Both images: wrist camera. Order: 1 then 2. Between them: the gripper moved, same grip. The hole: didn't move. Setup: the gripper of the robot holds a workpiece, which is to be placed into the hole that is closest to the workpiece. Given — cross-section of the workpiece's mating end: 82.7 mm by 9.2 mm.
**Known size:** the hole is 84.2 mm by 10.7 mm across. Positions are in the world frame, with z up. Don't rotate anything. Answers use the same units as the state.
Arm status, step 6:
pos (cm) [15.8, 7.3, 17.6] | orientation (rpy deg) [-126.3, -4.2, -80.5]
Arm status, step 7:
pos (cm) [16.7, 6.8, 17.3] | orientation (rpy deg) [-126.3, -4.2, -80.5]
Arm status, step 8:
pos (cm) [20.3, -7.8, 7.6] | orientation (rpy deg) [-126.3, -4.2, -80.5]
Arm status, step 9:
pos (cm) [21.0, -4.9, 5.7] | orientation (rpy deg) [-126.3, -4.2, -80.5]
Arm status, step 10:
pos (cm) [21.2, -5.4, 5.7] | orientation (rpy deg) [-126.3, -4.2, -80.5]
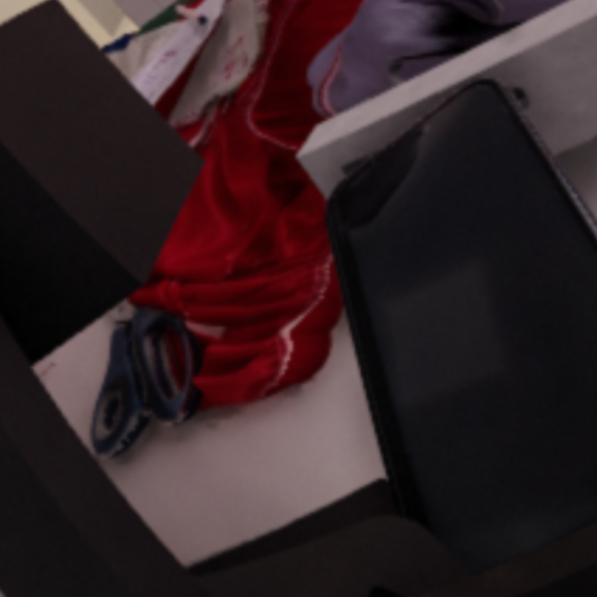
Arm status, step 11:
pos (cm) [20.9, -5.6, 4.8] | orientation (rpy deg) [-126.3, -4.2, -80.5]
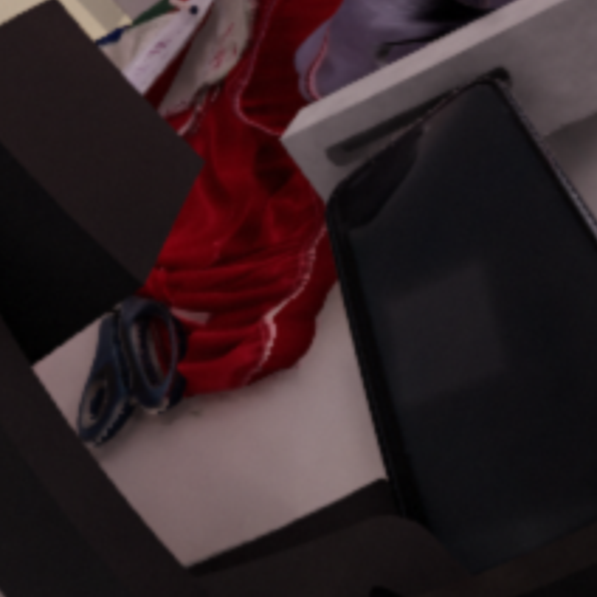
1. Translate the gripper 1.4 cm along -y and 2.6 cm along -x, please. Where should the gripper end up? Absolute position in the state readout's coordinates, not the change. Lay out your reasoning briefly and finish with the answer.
Now at [20.9, -5.6, 4.8]
Move by [-2.6, -1.4, 0.0]
x: 20.9 - 2.6 = 18.3
y: -5.6 - 1.4 = -7.0
z: 4.8 + 0.0 = 4.8
So: [18.3, -7.0, 4.8]
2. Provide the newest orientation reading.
[-126.3, -4.2, -80.5]
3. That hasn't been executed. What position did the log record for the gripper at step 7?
[16.7, 6.8, 17.3]
